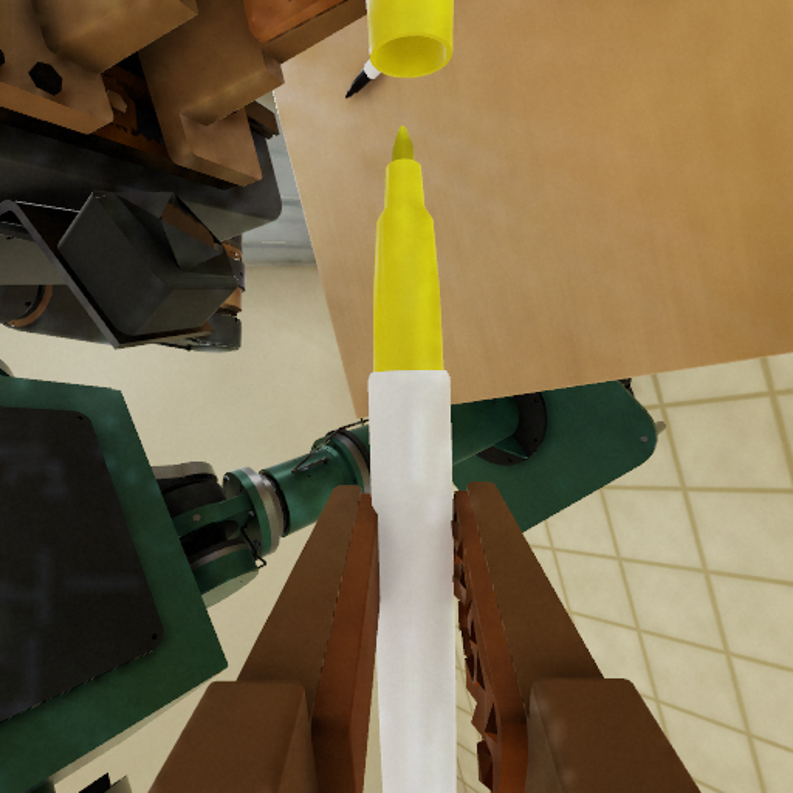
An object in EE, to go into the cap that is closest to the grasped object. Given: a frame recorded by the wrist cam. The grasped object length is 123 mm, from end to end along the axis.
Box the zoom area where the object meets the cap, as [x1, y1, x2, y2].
[140, 0, 560, 420]
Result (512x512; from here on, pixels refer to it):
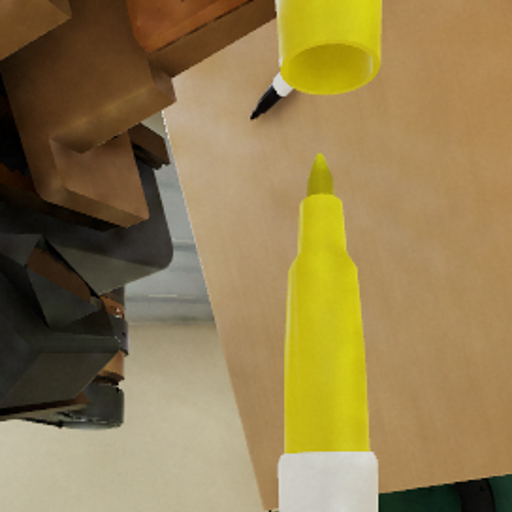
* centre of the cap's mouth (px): (330, 69)
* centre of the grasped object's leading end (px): (319, 156)
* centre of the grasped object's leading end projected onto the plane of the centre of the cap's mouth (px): (315, 27)
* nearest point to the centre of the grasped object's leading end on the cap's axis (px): (332, 180)
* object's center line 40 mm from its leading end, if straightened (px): (329, 477)
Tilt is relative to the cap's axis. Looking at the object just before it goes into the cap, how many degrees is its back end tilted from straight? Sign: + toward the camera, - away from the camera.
+14°
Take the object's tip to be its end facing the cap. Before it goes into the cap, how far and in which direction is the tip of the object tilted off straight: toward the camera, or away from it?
14° away from the camera
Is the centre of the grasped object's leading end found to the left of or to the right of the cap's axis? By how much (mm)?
left, 1.6 mm
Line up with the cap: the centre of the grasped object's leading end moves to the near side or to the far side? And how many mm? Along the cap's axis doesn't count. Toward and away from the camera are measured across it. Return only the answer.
far side, 9.0 mm
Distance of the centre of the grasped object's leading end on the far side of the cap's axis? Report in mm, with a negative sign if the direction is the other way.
-9.0
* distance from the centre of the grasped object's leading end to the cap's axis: 9.2 mm
